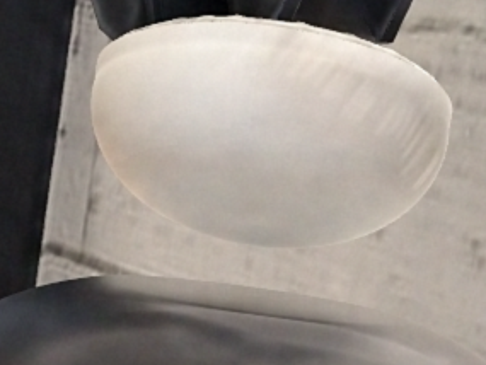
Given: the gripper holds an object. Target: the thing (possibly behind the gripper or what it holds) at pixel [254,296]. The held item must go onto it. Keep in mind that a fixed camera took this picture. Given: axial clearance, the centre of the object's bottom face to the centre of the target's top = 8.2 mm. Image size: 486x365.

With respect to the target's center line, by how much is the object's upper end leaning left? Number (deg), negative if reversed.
-1
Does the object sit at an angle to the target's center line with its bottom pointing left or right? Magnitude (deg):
Left, 1°
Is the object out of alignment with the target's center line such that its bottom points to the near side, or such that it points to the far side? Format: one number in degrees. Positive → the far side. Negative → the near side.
-19
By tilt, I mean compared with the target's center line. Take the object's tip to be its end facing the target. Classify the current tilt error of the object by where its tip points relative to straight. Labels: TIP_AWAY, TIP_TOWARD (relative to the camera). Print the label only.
TIP_TOWARD
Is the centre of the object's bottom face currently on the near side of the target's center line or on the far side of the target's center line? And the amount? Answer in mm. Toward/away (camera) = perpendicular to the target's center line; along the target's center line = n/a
Can't tell exactly from this view: probably between 1.0 mm to the near side and 10.0 mm to the far side. I'd look again from closer, or from another side.
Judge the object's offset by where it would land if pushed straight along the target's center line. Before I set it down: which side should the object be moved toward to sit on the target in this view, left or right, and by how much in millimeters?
Right, 1.5 millimeters
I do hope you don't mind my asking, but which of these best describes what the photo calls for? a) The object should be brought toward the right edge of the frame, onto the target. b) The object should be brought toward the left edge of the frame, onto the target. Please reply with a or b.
a
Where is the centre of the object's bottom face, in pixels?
(251, 228)
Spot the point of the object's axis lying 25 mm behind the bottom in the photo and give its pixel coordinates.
(280, 40)
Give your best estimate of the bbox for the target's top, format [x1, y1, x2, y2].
[78, 268, 429, 325]
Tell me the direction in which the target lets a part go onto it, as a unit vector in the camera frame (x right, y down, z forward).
[-0.14, 0.99, 0.06]
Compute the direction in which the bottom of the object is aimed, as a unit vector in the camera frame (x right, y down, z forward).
[-0.15, 0.95, -0.28]
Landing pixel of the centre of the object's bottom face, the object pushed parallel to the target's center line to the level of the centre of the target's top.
(242, 293)
